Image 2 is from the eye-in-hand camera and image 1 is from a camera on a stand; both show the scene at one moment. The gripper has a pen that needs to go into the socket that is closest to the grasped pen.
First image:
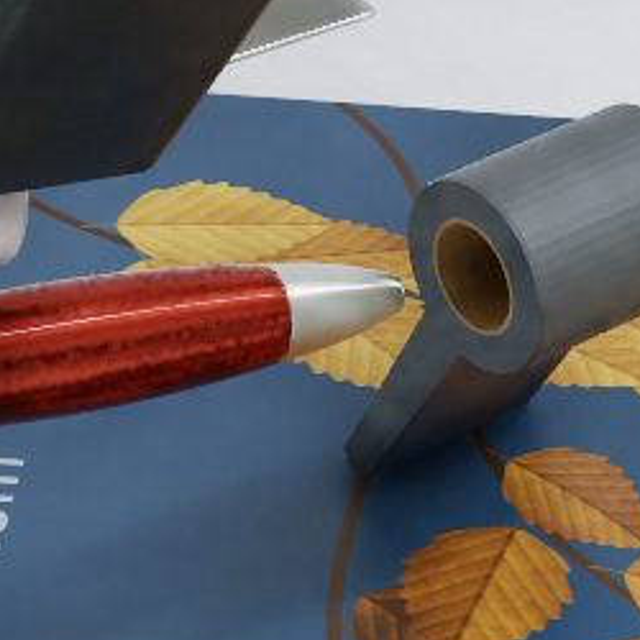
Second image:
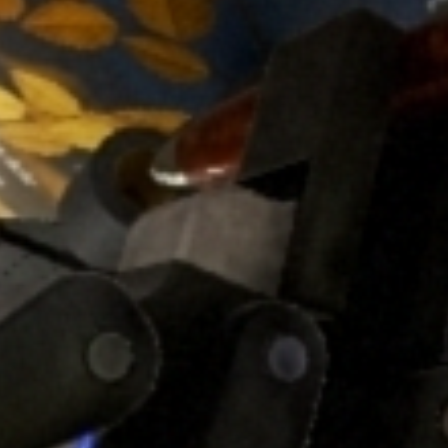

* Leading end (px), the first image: [397, 292]
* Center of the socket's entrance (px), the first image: [472, 277]
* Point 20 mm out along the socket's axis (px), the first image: [321, 343]
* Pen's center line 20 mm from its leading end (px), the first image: [226, 321]
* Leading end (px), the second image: [160, 170]
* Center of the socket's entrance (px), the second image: [146, 178]
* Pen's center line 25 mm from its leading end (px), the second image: [229, 144]
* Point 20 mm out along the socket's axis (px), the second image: [184, 138]
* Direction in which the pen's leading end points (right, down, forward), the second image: [-0.48, 0.26, 0.84]
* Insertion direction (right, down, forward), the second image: [-0.38, 0.44, 0.81]
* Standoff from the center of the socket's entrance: 10.5 mm
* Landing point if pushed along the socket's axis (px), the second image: [141, 190]
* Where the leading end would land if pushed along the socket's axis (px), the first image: [475, 258]

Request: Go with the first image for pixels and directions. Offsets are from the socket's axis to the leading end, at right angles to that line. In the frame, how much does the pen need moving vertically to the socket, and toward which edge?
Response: 1.7 mm, toward the bottom edge

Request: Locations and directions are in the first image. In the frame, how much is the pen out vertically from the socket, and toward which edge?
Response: 1.7 mm, toward the top edge

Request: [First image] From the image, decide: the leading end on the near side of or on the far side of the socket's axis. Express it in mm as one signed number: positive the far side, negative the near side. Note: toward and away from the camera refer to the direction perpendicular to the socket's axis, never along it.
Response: -2.0

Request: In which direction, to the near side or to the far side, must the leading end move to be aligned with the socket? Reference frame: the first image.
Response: Far side

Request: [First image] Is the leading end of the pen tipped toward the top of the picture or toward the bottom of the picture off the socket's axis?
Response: Down

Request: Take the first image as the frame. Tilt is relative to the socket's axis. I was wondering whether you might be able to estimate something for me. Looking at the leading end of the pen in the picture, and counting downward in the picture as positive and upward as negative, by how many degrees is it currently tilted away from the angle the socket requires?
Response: +12°

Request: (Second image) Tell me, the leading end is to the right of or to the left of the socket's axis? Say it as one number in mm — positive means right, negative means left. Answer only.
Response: -1.0

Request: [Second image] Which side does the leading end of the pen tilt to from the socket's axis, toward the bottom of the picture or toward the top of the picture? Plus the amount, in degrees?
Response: 10 degrees up

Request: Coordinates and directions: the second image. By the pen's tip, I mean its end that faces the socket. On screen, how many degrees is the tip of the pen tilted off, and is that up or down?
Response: 10°, up

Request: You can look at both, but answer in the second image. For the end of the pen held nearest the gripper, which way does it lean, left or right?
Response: right

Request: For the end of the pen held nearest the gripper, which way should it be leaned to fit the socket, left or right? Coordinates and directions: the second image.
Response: left
